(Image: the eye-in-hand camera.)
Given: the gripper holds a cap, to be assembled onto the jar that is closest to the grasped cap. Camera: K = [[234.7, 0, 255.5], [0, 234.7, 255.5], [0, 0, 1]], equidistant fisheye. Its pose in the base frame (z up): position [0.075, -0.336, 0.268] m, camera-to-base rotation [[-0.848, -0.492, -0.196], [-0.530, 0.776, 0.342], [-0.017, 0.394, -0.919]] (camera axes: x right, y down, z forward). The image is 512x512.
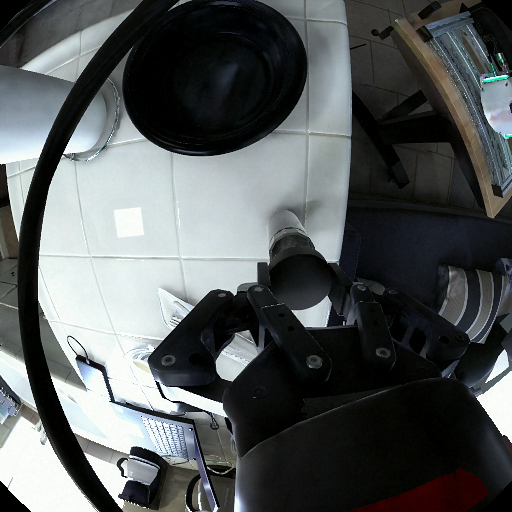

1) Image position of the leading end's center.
[297, 274]
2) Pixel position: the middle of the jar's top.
[292, 254]
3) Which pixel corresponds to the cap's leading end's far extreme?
[304, 298]
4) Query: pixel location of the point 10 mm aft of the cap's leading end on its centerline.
[299, 282]
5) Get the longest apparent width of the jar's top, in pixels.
47 px
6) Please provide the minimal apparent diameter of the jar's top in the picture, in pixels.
43 px
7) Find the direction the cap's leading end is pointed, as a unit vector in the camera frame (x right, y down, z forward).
[0.00, -0.46, 0.89]
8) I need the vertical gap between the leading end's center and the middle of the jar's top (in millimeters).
33 mm
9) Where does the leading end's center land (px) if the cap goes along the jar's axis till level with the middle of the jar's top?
[291, 256]
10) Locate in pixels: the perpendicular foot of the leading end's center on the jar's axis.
[298, 272]
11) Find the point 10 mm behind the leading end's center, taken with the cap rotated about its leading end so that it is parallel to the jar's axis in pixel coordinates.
[299, 281]
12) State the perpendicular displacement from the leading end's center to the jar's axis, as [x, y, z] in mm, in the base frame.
[0.5, -1.6, 0.0]
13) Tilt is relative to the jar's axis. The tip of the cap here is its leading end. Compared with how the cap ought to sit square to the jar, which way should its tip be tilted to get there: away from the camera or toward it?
Away from the camera
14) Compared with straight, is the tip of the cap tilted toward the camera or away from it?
The tip is tilted 4° toward the camera.
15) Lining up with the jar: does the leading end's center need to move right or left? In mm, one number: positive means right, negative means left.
1
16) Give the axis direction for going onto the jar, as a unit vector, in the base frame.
[0.00, 0.00, -1.00]
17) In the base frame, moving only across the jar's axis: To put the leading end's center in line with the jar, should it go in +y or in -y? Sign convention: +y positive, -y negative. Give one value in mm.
-2
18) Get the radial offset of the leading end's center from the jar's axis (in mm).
2 mm
